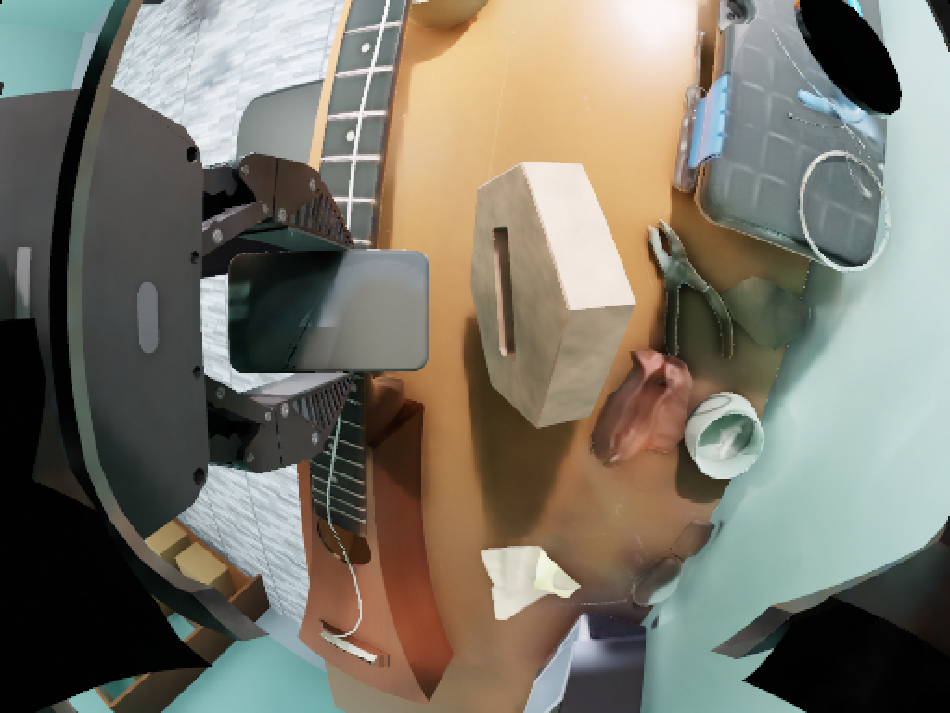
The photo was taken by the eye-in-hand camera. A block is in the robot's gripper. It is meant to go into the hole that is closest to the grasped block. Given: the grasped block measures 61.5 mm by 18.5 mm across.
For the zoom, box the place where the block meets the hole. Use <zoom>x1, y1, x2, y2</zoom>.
<zoom>150, 90, 550, 490</zoom>
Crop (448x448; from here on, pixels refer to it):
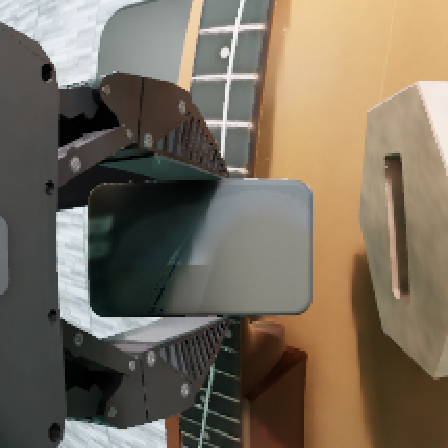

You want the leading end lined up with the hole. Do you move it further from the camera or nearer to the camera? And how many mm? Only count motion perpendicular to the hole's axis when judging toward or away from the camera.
Unclear from this view: somewhere between 22.0 mm nearer and 9.0 mm nearer. I'd look again from closer, or from another side.

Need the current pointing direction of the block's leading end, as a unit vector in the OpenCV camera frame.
[0.98, -0.01, 0.21]

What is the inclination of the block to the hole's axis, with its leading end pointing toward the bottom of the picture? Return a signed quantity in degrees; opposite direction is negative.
7

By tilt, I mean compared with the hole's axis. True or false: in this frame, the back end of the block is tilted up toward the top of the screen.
True

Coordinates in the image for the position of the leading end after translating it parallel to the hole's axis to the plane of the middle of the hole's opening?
(385, 239)

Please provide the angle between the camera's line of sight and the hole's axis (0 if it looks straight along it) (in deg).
71 degrees

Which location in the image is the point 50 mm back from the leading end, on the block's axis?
(203, 248)

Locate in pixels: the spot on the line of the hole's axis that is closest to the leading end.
(316, 237)

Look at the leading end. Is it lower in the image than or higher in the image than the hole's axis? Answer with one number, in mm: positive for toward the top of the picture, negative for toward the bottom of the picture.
-4.5

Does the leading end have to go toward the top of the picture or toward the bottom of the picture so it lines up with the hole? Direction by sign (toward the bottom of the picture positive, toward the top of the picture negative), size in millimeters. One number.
-4.5

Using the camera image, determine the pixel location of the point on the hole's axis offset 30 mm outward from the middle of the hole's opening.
(330, 235)

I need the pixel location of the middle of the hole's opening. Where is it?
(397, 228)

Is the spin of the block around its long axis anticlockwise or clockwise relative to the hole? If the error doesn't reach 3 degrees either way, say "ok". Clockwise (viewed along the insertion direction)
Anticlockwise

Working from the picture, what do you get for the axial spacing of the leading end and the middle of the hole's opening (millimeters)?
35.9 mm

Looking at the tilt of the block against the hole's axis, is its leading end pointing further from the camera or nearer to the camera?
Nearer

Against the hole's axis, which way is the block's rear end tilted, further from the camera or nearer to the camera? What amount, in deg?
Further, 3 degrees

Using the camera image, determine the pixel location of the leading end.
(311, 247)
